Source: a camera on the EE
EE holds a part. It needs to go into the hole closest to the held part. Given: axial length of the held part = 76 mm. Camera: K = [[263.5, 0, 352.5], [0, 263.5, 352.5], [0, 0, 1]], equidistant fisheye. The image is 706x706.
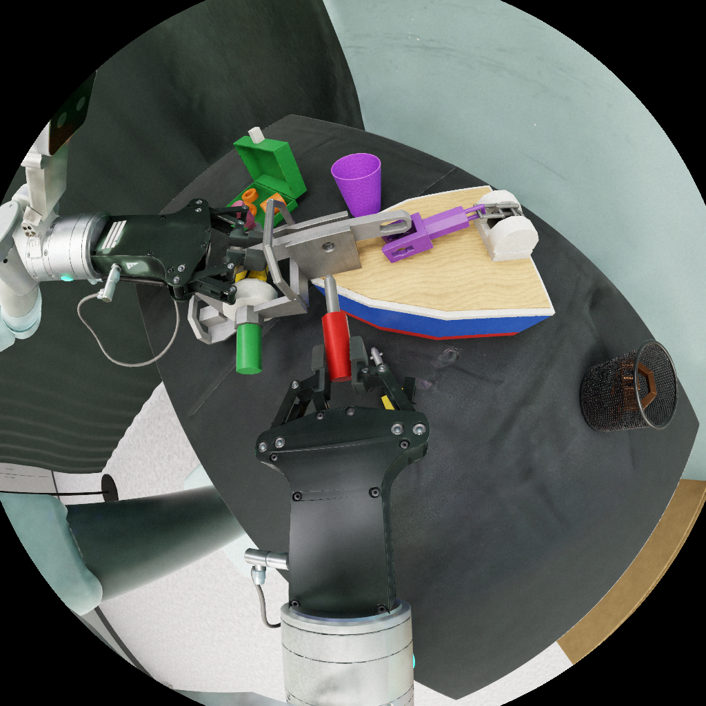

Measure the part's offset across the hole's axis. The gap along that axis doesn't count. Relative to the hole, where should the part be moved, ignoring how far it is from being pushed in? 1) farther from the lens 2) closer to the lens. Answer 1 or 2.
2
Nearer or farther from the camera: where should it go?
nearer
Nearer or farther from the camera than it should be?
farther
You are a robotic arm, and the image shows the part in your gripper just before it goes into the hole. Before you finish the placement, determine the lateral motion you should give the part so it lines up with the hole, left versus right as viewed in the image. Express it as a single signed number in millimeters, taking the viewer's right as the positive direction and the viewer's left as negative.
+2 mm
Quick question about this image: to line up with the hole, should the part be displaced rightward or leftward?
It should be displaced rightward.
